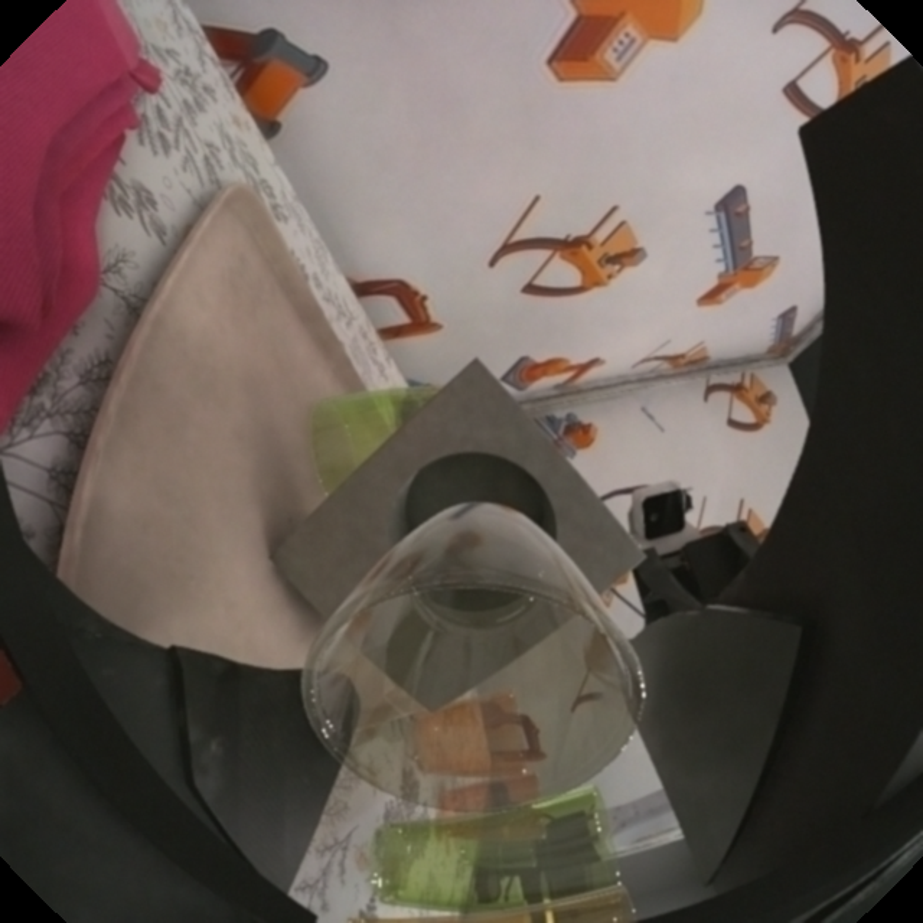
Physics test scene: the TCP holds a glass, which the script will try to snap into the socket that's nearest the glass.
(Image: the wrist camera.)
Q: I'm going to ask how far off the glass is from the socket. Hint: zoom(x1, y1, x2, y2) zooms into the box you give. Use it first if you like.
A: zoom(220, 300, 700, 780)
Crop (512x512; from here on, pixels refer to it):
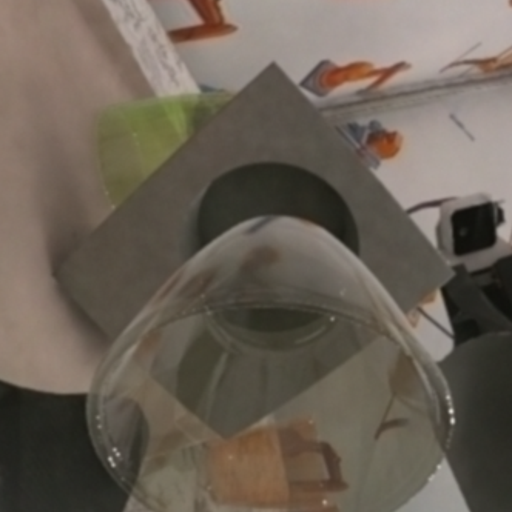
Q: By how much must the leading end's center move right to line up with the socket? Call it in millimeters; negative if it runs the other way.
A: -3.7
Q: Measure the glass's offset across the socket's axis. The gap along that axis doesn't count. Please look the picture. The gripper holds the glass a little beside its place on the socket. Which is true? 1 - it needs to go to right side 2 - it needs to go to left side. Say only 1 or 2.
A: 2
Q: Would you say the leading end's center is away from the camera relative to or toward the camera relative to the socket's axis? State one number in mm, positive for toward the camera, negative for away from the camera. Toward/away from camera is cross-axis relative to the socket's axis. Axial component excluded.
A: -6.8
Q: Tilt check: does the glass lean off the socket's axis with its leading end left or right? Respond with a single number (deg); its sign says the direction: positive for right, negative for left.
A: 0
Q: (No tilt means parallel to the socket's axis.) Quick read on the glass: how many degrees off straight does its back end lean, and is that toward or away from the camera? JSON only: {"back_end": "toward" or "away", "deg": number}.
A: {"back_end": "away", "deg": 3}
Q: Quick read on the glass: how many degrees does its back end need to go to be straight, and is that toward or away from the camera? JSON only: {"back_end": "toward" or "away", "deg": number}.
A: {"back_end": "toward", "deg": 3}
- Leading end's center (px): (277, 288)
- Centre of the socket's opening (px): (269, 252)
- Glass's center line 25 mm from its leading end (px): (275, 324)
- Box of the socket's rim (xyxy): [179, 162, 359, 332]
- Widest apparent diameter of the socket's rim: 180 px
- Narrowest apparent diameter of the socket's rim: 169 px
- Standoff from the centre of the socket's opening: 19.2 mm
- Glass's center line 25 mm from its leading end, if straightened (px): (276, 320)
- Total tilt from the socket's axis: 3°
